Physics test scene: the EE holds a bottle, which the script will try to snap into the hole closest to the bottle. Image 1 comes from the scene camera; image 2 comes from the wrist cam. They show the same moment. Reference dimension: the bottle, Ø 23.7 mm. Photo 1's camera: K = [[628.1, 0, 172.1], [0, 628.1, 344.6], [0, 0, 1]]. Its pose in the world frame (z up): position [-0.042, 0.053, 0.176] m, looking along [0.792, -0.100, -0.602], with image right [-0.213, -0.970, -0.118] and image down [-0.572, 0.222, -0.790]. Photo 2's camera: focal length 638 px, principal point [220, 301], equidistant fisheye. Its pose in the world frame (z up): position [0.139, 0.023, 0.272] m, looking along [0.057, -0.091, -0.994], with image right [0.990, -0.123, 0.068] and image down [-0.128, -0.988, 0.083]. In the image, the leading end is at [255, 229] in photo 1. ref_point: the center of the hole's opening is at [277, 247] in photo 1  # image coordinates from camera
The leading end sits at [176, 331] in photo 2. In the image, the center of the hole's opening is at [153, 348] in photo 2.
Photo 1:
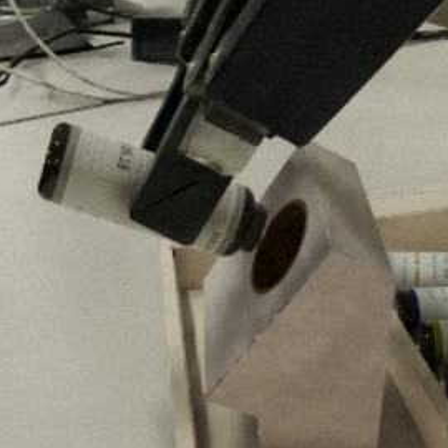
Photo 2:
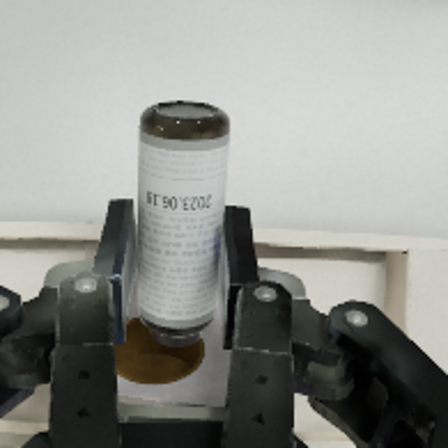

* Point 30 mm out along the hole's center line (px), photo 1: [194, 210]
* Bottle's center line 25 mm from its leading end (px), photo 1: [183, 205]
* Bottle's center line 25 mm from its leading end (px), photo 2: [178, 259]
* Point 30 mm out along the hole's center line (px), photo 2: [154, 269]
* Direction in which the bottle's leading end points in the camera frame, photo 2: [-0.07, 0.84, 0.53]
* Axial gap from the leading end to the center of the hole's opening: 7 mm
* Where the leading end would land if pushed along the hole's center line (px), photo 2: [175, 348]
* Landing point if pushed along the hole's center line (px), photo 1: [273, 237]
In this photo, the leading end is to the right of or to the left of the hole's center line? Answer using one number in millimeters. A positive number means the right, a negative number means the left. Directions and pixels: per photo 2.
+7
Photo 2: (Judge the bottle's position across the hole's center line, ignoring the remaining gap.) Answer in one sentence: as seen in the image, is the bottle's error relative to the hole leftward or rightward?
Its error is rightward.
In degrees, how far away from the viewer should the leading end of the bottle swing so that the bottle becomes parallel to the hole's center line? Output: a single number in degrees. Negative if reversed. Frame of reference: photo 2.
+6
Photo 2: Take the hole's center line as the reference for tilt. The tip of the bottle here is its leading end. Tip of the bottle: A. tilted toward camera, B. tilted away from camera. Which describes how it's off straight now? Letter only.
A
